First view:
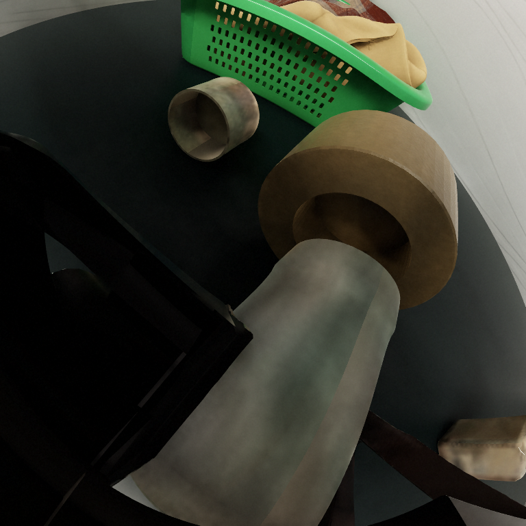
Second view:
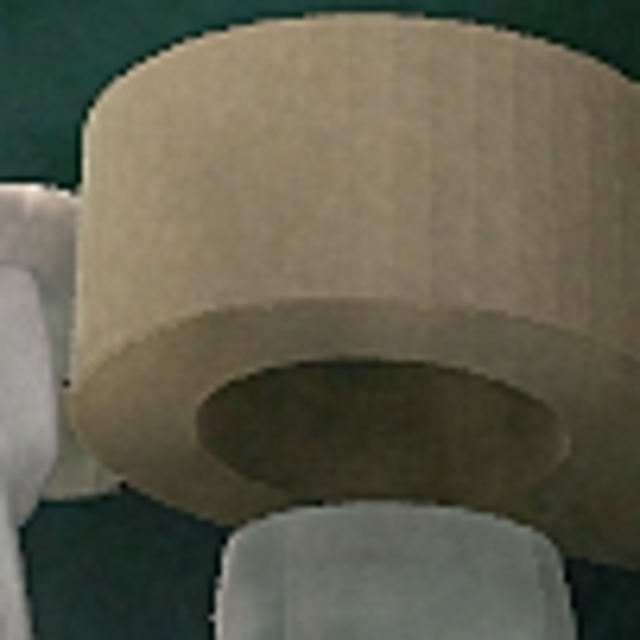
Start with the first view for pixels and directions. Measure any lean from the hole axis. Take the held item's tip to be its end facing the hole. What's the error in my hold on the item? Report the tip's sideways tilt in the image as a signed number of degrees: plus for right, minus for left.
3°
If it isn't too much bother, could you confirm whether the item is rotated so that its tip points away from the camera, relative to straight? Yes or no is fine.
No
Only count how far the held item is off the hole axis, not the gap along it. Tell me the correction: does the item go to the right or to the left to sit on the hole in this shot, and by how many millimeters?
To the left, 3.6 millimeters
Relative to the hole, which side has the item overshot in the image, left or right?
Right
